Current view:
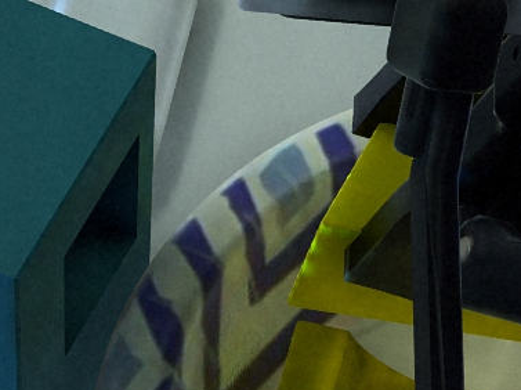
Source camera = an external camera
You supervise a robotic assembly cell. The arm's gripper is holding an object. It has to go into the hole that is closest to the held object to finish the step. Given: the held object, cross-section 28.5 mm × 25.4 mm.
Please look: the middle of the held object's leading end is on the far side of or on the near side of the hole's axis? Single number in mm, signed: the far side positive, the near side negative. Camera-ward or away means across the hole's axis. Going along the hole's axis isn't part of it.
7.0
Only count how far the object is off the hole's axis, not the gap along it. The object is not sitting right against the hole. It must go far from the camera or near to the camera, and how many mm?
Near to the camera, by 7.0 mm.
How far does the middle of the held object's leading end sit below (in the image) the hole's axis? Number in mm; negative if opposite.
-20.8
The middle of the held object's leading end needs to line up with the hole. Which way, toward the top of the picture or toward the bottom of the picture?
down
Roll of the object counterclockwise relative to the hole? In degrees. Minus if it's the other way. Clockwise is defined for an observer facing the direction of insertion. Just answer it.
1
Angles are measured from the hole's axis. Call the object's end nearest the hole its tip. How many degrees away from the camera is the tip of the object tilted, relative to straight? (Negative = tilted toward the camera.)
-8°
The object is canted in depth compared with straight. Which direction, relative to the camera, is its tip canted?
Toward the camera
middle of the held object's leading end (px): (334, 209)
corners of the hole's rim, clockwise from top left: (139, 132), (136, 237), (64, 358), (64, 256)
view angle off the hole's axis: 76°
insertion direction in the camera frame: [-0.89, -0.38, 0.25]
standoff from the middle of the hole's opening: 33.3 mm
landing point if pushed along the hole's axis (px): (157, 137)
